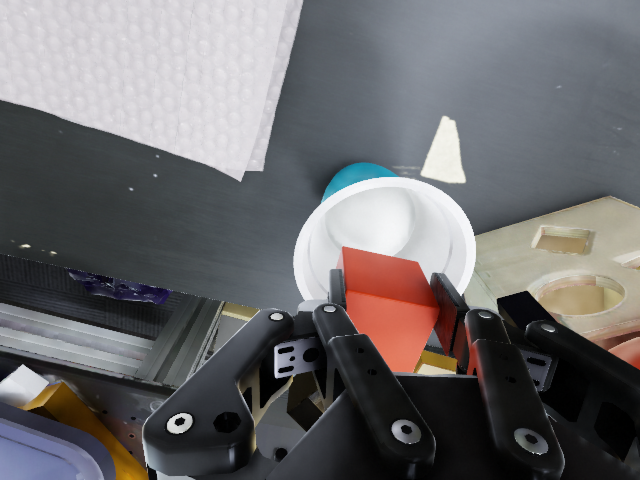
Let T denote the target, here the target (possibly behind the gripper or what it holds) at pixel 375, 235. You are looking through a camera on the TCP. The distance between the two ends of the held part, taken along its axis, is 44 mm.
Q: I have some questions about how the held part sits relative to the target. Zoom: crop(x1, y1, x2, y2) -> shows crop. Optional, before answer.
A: crop(280, 160, 460, 340)
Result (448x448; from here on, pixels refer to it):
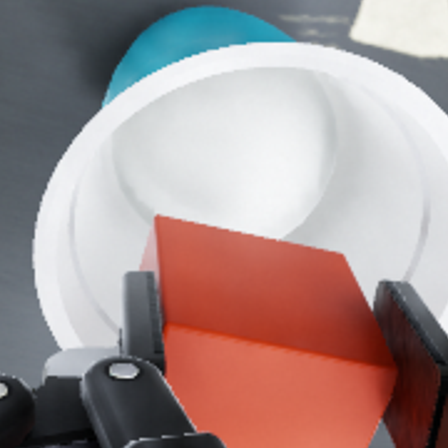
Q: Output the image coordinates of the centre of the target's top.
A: [236, 187]
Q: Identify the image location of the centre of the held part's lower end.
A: [222, 314]
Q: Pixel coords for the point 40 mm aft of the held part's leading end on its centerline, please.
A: [246, 429]
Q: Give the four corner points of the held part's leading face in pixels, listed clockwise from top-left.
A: [154, 211], [345, 252], [284, 405], [109, 371]
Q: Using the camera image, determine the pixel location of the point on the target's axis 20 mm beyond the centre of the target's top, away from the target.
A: [247, 220]
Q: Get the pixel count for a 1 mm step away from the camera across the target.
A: 3.4
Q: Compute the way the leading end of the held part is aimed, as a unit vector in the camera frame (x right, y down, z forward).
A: [0.02, -0.43, 0.90]
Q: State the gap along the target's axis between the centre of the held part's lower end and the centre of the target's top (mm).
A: 41.3 mm
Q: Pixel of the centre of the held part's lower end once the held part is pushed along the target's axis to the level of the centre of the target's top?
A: [204, 232]
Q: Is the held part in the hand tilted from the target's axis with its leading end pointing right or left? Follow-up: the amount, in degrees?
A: right, 1°
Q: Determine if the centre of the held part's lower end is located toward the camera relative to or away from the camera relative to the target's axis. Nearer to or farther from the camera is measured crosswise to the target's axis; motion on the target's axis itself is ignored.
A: away
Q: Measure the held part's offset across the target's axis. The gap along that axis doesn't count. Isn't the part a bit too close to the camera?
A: No
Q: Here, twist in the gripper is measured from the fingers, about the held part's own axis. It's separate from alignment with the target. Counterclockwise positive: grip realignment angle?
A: +11°
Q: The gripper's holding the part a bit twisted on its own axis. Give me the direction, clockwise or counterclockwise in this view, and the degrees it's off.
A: Clockwise, 11°
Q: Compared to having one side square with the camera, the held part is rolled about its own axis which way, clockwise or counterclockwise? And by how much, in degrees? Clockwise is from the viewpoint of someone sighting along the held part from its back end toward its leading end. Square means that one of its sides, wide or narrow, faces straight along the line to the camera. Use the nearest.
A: clockwise, 26°
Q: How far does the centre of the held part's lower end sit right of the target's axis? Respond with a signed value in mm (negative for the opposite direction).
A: -11.5
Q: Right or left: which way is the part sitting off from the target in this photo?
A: left
